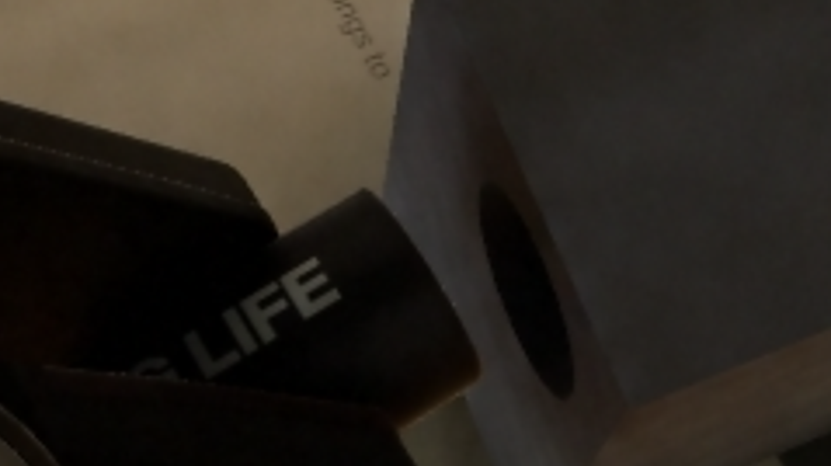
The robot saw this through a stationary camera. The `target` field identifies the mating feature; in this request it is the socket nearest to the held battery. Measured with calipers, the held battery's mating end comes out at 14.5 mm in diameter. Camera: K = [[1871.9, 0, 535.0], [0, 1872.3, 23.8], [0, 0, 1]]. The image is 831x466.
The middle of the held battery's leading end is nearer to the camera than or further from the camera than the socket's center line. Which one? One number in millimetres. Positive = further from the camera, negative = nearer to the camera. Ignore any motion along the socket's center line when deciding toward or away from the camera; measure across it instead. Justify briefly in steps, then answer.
Leading end at (426, 279), socket at (524, 290)
Gap along the axis ≈ 7.0 mm
Pushed straight in, it lands at (528, 241)
Its miss has a component of 20.1 px nearer to the camera
Scale that way ≈ 3.66 px/mm
Offset = 20.1 / 3.66 = 5.5 mm
Answer: -5.5

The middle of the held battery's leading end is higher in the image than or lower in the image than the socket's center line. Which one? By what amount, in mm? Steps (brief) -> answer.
Leading end at (426, 279), socket at (524, 290)
Gap along the axis ≈ 7.0 mm
Pushed straight in, it lands at (528, 241)
Its miss has a component of 44.1 px toward the top of the picture
Scale that way ≈ 15.5 px/mm
Offset = 44.1 / 15.5 = 2.8 mm
Answer: higher, 2.8 mm

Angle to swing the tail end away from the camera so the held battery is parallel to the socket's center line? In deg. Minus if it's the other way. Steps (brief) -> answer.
If it were straight, the held battery would be seen about 79° from end-on
It's seen about 85° from end-on
Its tail end leans 85 - 79 = 6° further from the camera, so its leading end points nearer to the camera
Answer: -6

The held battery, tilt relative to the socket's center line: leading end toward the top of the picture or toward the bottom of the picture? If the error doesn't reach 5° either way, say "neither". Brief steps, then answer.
Leading end at (426, 279)
10 mm back along its center line: (289, 366)
If it were straight, that would be at (275, 335)
The difference has a component of 34.2 px toward the bottom of the picture
At about 16.42 px/mm, that's 34.2 / 16.42 = 2.1 mm
Its tail end leans asin(2.1 / 10) = 12° that way, so its leading end points toward the top of the picture
Answer: up

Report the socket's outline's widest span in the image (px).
233 px

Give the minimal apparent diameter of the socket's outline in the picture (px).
53 px

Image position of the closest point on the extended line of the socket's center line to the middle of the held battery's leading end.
(427, 327)
